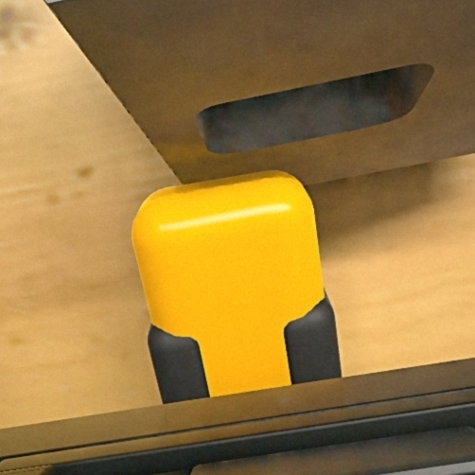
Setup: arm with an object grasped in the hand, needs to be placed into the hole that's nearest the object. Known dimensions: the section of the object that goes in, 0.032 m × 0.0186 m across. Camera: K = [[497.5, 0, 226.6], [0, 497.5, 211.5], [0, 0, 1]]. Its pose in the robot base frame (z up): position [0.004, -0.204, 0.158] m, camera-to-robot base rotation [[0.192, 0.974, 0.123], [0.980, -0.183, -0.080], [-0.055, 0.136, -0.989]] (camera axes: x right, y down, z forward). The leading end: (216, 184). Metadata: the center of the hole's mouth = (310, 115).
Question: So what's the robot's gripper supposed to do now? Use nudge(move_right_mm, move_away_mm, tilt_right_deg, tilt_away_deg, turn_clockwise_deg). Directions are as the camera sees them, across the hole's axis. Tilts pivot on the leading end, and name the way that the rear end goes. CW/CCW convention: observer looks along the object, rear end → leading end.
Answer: nudge(16.4, -8.0, 2, -31, -2)

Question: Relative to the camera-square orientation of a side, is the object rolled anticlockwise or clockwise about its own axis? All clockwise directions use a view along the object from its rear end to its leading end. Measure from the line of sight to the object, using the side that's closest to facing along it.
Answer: anticlockwise

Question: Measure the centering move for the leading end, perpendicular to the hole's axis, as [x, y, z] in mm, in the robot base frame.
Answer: [-2.9, 16.4, 7.6]

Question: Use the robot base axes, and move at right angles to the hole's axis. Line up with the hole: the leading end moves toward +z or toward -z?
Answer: +z

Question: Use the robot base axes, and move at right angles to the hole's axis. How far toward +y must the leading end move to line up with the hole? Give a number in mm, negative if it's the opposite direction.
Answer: 16.4
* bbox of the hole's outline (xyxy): [188, 58, 443, 158]
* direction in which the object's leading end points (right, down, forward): [-0.17, -0.94, -0.30]
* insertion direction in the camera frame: [-0.16, -0.96, 0.23]
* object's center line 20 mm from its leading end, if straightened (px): (236, 305)
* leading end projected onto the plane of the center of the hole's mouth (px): (211, 154)
